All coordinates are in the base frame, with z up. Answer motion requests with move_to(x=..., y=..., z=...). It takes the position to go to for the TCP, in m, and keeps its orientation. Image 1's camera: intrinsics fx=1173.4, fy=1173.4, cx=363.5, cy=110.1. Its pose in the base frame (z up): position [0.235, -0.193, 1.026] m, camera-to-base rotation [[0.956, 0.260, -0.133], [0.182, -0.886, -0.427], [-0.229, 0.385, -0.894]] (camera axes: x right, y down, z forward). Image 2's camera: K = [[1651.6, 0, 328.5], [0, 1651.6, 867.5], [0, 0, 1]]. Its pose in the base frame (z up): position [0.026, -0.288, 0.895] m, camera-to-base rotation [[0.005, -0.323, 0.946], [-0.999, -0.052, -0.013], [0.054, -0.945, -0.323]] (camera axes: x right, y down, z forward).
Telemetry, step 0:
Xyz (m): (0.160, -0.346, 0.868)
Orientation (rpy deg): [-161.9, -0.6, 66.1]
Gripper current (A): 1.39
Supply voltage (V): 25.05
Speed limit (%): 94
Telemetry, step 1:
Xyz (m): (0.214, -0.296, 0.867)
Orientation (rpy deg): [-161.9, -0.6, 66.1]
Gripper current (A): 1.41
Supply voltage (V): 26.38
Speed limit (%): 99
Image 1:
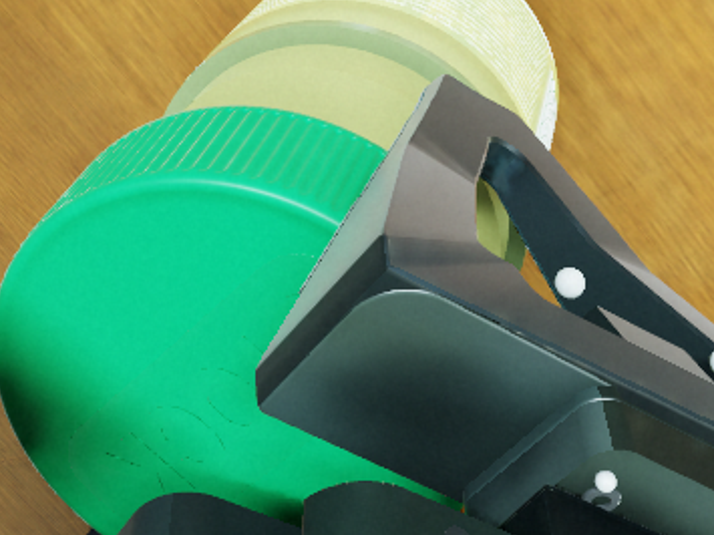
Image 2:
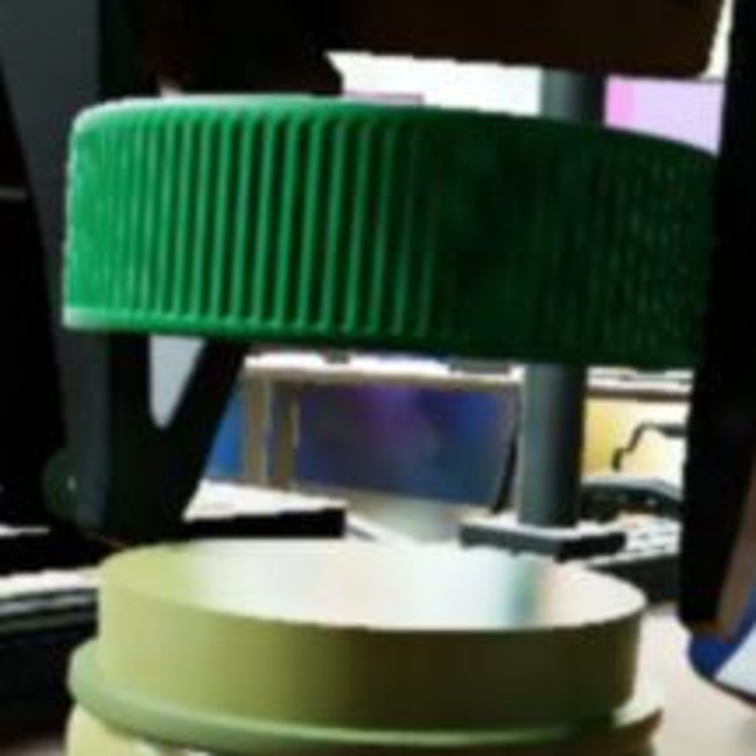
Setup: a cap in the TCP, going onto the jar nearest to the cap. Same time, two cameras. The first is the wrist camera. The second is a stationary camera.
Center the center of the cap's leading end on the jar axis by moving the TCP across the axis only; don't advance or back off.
move_to(x=0.214, y=-0.296, z=0.867)
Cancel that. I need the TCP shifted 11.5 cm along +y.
move_to(x=0.214, y=-0.181, z=0.867)
